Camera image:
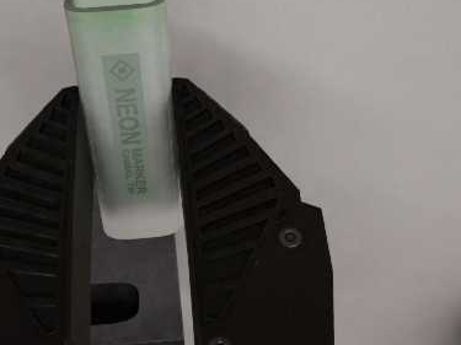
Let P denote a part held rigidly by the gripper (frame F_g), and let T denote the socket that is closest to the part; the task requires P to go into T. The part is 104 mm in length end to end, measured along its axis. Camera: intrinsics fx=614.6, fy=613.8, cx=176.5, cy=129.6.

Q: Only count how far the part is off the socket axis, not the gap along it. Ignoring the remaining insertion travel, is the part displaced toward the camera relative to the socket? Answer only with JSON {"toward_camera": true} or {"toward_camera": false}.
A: {"toward_camera": false}
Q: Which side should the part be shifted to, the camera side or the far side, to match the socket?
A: The camera side, 3.3 mm.
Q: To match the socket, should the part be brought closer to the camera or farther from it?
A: Closer
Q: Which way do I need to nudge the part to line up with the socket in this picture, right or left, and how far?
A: Left, 17.0 mm
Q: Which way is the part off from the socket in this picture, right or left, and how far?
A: Right, 17.0 mm
